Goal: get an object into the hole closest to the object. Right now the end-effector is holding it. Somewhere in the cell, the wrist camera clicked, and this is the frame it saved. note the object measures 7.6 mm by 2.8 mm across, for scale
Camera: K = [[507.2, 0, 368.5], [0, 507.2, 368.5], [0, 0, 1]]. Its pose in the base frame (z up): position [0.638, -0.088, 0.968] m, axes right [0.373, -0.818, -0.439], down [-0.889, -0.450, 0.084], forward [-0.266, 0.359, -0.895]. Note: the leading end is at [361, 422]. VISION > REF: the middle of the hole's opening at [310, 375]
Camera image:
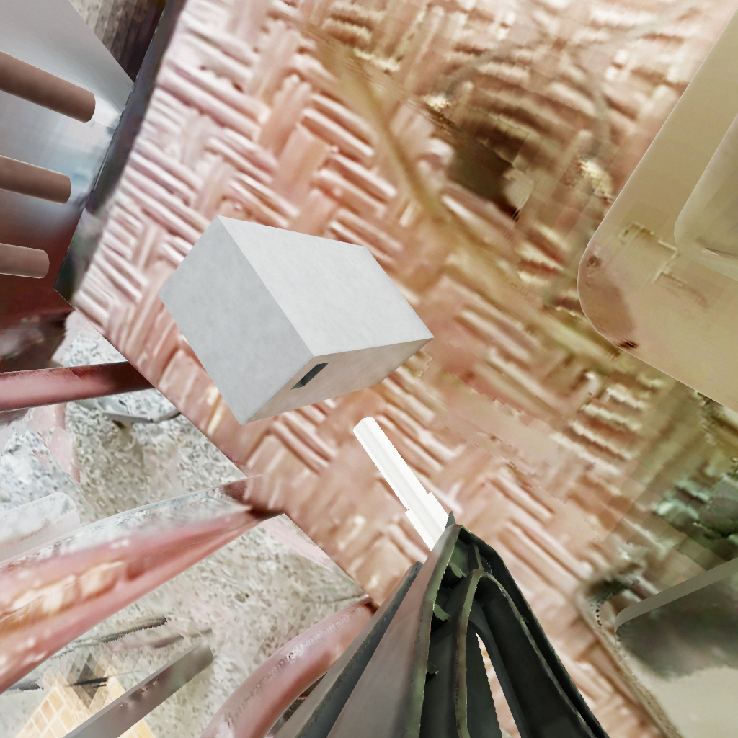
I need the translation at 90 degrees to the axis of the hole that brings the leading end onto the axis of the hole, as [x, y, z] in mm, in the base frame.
[-3.2, 1.6, 2.0]
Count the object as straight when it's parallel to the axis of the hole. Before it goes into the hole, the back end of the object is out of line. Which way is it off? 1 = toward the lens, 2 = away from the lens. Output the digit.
1
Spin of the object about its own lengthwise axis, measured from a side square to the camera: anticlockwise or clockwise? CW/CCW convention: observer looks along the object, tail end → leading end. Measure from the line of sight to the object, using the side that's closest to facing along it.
Anticlockwise
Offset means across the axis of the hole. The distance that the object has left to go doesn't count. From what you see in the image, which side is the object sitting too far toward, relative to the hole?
The right
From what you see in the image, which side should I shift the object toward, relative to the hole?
The left
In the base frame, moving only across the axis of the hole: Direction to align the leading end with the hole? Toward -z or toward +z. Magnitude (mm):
+z, 2 mm
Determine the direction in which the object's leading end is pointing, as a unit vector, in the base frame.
[0.35, 0.92, -0.15]
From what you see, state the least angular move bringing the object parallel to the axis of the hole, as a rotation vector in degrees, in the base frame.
[8, -4, -5]
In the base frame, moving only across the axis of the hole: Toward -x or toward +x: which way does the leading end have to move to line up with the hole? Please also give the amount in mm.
-x, 3 mm
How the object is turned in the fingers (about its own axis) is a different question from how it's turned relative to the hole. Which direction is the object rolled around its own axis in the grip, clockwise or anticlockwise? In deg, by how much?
Anticlockwise, 1 deg
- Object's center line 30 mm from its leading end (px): [433, 524]
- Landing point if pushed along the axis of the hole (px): [323, 367]
